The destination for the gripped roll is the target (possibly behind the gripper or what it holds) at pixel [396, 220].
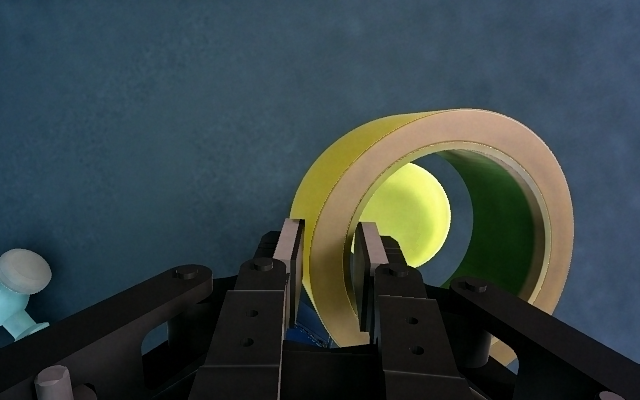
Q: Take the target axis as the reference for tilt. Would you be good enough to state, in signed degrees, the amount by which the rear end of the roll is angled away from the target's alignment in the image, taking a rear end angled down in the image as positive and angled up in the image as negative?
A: +6°
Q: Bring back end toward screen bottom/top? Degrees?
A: Toward screen top, 6°
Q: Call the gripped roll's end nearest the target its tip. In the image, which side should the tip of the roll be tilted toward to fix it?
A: Right
